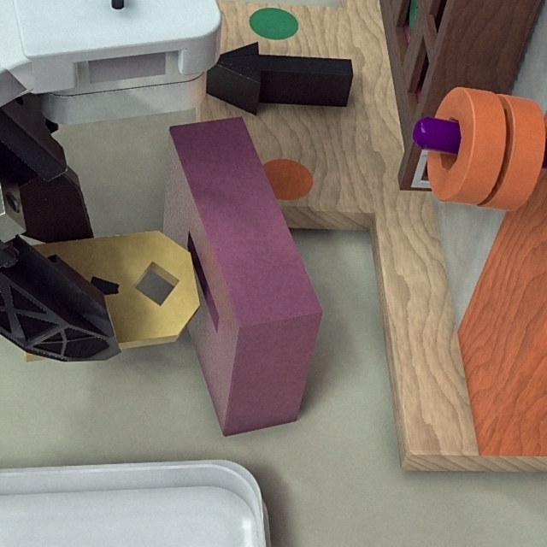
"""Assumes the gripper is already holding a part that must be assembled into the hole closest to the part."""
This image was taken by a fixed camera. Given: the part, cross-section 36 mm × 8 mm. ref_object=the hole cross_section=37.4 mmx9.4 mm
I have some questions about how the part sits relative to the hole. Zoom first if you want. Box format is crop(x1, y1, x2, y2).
crop(40, 150, 240, 350)
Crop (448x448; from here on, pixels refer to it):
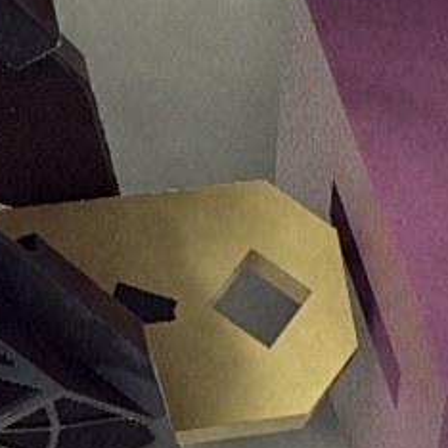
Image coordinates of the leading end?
(344, 295)
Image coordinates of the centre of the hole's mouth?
(363, 291)
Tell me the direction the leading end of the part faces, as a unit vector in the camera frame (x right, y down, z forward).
[0.96, -0.12, 0.26]
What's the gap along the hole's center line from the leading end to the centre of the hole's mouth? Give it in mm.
3 mm
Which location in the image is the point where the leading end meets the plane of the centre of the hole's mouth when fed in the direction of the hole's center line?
(363, 292)
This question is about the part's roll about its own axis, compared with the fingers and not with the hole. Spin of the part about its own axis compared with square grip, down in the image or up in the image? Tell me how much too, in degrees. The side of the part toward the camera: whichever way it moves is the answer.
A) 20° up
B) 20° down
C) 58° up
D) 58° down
B
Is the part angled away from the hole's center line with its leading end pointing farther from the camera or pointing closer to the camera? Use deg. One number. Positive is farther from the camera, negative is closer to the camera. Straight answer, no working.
-1
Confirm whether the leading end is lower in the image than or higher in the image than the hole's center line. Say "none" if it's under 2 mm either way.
none
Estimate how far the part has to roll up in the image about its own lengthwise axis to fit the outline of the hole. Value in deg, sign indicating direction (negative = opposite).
+20
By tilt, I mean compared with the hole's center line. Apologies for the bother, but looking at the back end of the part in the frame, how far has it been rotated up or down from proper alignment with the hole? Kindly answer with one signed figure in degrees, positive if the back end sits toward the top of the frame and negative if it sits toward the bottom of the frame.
+3°
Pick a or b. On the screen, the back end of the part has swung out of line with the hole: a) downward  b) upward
b
